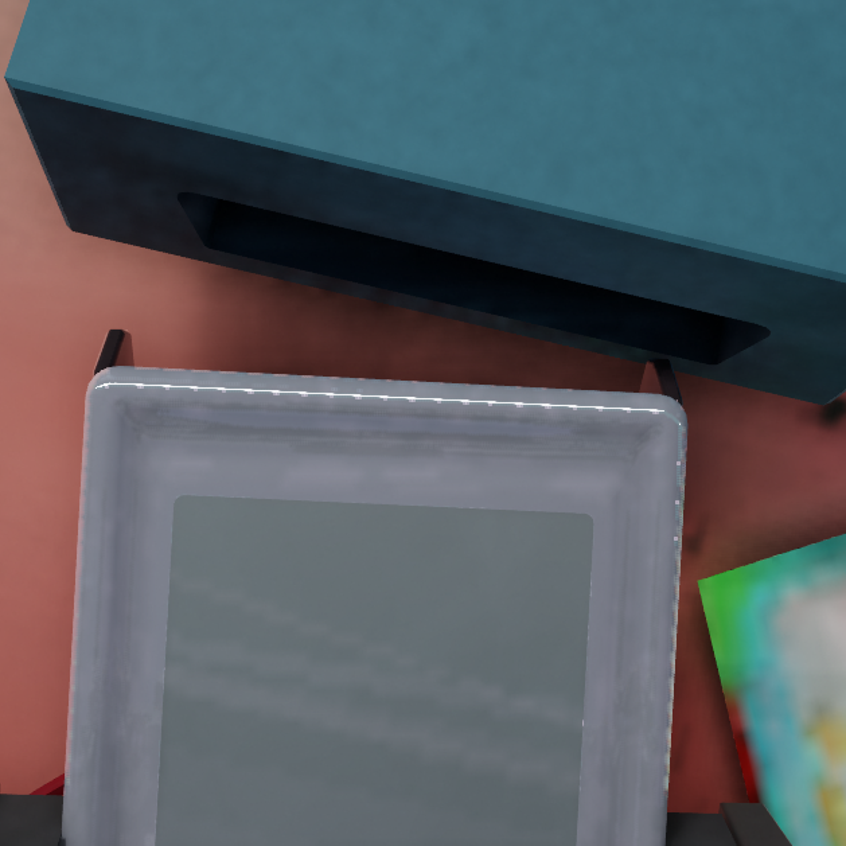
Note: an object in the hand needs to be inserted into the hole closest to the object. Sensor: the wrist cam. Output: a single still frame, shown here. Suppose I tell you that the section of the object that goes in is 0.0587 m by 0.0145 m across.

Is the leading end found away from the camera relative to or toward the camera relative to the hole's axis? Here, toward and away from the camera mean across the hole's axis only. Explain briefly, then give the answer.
Leading end at (392, 344), hole at (469, 284)
Gap along the axis ≈ 7.5 mm
Pushed straight in, it lands at (408, 276)
Its miss has a component of 5.4 px away from the camera
Scale that way ≈ 3.25 px/mm
Offset = 5.4 / 3.25 = 1.7 mm
So: Away
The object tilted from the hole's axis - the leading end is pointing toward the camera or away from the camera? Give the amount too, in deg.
Toward, 17°
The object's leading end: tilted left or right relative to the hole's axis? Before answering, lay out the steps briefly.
Leading end at (392, 344)
30 mm back along its center line: (376, 641)
If it were straight, that would be at (323, 639)
The difference has a component of 51.5 px right
At about 10.23 px/mm, that's 51.5 / 10.23 = 5.0 mm
Its rear end leans asin(5.0 / 30) = 10° that way, so its leading end points left
So: Left
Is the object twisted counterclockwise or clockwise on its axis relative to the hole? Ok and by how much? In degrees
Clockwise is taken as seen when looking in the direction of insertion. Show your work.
Across its leading end, its midline runs from (111, 328) to (667, 358)
Matched to the hole, that would run from (111, 328) to (668, 359)
So it's rolled about 1° clockwise
So: Clockwise, 1°
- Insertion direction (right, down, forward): [0.21, -0.93, 0.30]
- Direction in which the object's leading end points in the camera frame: [0.05, -1.00, 0.00]
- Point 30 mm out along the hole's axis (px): (405, 574)
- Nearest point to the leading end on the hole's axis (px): (454, 353)
